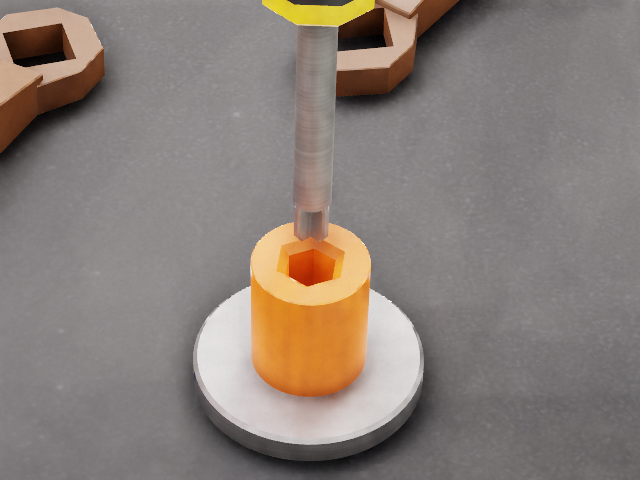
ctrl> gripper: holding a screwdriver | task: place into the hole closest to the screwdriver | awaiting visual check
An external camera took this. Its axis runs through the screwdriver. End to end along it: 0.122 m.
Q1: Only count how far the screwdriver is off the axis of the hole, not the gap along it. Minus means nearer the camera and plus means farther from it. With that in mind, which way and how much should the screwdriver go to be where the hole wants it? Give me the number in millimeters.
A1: -7.0 mm
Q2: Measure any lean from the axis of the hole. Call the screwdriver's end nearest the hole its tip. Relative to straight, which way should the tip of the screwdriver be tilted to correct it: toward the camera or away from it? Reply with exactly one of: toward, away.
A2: away
